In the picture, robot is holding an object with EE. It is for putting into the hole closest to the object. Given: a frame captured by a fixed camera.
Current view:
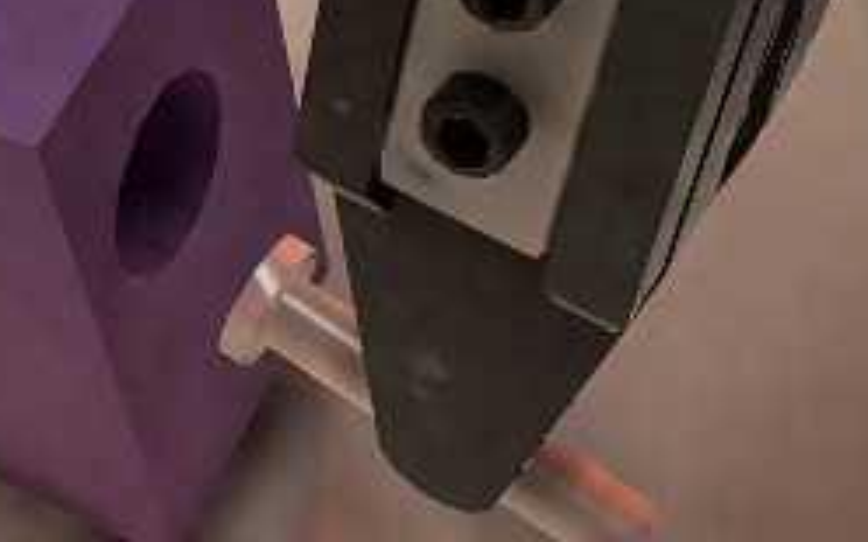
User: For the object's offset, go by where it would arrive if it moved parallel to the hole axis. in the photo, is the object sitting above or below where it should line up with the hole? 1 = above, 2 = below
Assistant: 2
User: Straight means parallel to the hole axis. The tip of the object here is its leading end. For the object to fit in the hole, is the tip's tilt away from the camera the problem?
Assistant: No
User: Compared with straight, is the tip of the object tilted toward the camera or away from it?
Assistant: The tip is tilted 8.3° toward the camera.
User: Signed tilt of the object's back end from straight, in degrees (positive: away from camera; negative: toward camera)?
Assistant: +8.3°
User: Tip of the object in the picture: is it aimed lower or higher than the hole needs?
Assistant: higher
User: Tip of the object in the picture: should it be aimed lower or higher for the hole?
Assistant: lower
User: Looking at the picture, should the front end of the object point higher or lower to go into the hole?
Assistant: lower
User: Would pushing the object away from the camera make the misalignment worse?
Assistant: Yes
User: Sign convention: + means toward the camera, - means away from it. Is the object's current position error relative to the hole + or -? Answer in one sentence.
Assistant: The error is -.
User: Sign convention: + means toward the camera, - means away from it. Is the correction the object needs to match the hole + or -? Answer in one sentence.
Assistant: The correction is +.
